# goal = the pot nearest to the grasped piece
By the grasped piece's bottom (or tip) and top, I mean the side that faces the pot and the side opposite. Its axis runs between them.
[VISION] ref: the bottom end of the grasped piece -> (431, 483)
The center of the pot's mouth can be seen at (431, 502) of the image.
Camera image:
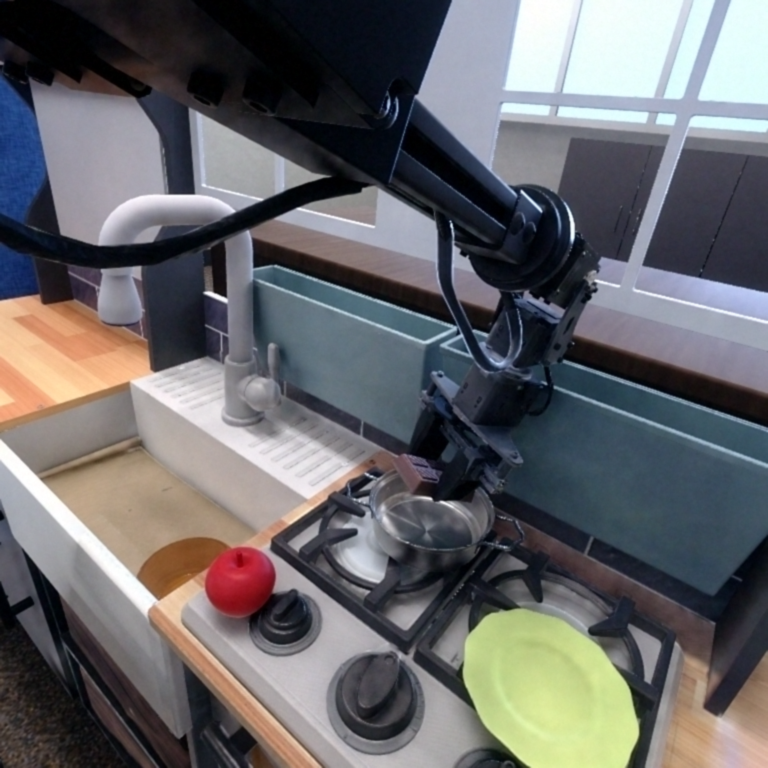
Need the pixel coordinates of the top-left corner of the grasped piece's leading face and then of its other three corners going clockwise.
(389, 461), (448, 473), (471, 503), (411, 494)

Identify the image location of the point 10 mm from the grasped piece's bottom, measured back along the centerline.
(439, 473)

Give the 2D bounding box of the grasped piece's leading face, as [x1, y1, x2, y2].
[389, 461, 471, 503]

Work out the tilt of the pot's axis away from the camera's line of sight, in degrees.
50°

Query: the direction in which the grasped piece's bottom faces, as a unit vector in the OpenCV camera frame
[-0.55, 0.78, 0.30]

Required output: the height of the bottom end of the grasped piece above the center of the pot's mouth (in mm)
26.9 mm

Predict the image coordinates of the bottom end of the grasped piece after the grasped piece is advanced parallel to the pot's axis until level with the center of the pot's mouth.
(426, 510)

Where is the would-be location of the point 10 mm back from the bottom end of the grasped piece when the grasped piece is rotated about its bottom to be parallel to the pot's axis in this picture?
(433, 472)

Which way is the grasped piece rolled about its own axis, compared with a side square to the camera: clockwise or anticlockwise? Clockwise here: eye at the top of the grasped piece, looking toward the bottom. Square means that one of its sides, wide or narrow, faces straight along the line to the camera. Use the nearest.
clockwise

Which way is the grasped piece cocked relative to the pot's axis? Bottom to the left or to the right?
left

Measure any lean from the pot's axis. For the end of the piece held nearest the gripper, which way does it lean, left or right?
right

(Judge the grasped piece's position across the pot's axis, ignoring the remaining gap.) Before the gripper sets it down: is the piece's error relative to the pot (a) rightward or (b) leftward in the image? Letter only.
b

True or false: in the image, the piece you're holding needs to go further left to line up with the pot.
False

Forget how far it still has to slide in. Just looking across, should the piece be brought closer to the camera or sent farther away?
farther away

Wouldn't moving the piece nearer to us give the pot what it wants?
No

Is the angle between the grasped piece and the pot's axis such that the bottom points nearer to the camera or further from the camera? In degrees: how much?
nearer, 12°

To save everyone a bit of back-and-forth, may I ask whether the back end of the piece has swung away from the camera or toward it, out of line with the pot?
Away

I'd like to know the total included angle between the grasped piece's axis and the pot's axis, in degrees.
28°
